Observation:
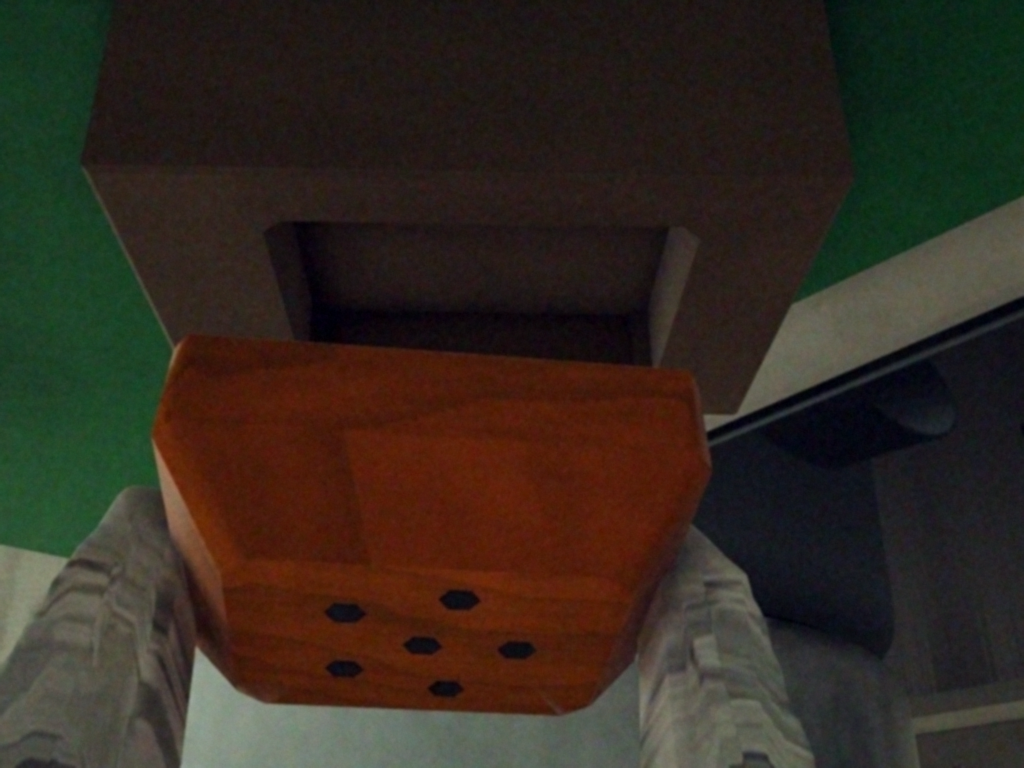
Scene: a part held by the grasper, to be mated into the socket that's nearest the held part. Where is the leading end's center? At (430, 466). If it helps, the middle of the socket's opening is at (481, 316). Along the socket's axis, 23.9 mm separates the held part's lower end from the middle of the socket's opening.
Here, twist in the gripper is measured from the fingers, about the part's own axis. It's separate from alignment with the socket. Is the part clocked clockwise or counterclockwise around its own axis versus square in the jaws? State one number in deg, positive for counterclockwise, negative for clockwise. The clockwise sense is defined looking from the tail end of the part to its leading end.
-1
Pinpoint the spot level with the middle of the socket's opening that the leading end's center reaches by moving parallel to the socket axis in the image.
(437, 256)
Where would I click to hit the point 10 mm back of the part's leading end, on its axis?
(426, 555)
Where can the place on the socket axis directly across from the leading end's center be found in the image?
(479, 512)
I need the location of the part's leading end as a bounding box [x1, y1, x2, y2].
[182, 320, 694, 577]
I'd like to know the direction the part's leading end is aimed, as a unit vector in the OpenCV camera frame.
[-0.01, -0.74, 0.67]
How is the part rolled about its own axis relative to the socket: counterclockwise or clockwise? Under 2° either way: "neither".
clockwise
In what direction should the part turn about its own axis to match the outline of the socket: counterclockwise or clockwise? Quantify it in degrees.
5° counterclockwise
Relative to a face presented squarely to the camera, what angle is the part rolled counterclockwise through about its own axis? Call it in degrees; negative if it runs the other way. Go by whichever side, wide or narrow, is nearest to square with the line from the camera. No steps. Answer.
-2
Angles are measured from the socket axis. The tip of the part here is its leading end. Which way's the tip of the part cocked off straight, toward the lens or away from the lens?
Away
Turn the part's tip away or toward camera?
toward
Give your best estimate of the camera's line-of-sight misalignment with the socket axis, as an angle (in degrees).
60
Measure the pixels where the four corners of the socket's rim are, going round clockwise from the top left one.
(259, 220), (703, 227), (651, 389), (307, 385)
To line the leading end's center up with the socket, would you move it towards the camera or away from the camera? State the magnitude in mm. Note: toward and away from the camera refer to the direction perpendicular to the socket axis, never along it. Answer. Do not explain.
12 mm away
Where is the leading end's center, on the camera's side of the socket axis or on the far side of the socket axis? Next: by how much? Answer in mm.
12 mm to the camera's side
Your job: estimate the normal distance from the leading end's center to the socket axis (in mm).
13
